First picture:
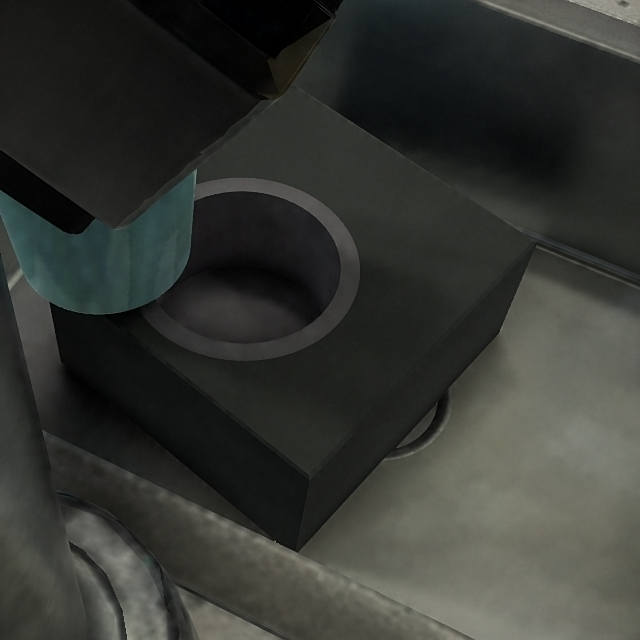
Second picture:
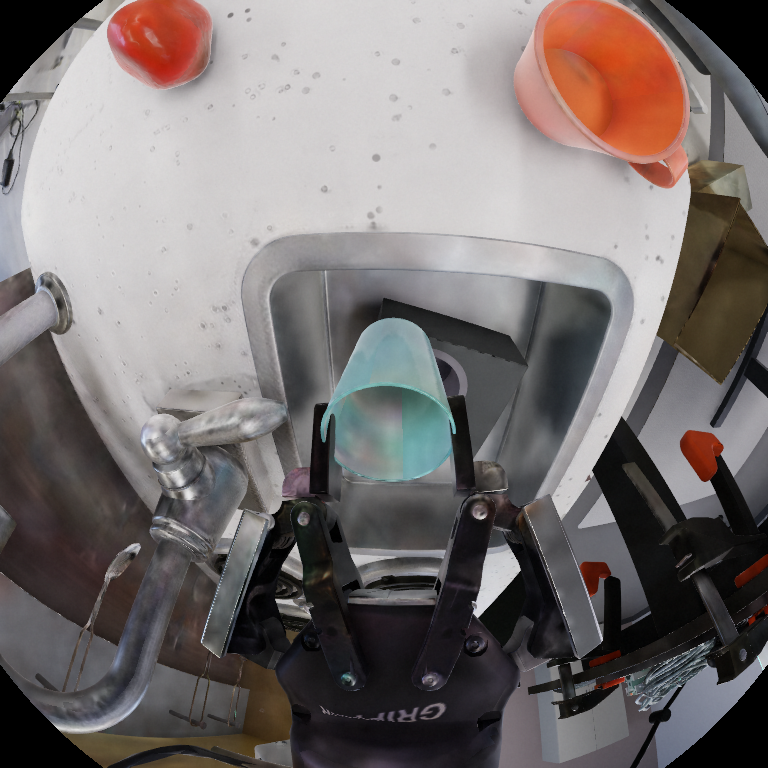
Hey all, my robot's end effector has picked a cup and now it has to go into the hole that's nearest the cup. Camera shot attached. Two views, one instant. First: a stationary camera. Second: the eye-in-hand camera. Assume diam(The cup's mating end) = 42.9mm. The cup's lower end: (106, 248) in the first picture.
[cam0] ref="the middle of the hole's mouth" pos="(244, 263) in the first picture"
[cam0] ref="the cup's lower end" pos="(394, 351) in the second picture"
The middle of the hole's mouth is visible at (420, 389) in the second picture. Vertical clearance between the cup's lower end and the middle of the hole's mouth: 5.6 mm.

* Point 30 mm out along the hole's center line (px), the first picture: (250, 176)
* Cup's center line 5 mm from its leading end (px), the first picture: (104, 234)
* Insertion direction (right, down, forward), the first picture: [-0.10, 0.58, 0.81]
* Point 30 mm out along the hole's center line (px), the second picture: (423, 423)
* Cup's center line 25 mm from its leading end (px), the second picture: (392, 376)
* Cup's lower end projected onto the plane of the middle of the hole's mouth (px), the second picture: (394, 346)
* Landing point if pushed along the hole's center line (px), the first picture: (107, 264)
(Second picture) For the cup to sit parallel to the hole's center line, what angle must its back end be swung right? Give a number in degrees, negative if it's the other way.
0
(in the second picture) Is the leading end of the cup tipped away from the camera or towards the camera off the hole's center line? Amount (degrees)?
1 degree away
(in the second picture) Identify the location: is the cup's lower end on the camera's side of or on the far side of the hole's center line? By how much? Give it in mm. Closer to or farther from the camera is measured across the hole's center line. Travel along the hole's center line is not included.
28.8 mm to the camera's side
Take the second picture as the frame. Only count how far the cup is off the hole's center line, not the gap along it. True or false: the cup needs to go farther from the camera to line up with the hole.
True
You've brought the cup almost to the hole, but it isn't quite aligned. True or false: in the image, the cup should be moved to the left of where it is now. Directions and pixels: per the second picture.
False
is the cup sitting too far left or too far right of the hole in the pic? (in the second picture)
too far left
